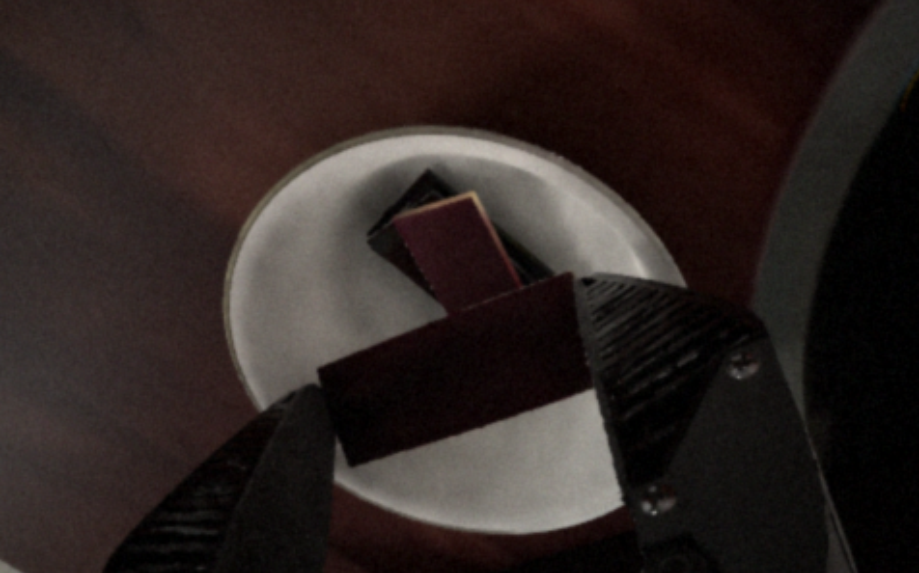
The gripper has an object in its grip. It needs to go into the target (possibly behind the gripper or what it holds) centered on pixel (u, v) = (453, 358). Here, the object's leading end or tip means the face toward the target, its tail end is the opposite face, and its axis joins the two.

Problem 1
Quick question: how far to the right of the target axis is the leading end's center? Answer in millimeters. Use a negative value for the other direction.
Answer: 2.5
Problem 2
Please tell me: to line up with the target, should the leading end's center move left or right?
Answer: left
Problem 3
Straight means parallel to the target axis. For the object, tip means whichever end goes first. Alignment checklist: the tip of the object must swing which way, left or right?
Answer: left
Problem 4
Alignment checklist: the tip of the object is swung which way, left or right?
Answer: right
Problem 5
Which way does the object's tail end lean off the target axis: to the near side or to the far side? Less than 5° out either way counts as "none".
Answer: near side
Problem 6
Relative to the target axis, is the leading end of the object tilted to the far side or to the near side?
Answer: far side
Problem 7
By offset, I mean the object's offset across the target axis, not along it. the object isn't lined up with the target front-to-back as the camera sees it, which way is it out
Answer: forward, toward the camera
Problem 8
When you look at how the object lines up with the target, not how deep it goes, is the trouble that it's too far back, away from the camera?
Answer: No
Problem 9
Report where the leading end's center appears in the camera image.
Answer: (460, 372)
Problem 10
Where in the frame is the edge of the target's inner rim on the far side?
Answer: (398, 505)
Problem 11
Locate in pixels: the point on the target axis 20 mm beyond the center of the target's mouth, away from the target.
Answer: (431, 414)
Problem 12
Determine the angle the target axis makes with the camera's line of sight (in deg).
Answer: 38
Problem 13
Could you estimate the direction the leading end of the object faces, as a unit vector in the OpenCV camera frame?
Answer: [0.19, -0.06, 0.98]
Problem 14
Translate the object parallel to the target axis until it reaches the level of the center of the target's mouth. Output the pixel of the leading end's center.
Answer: (475, 331)
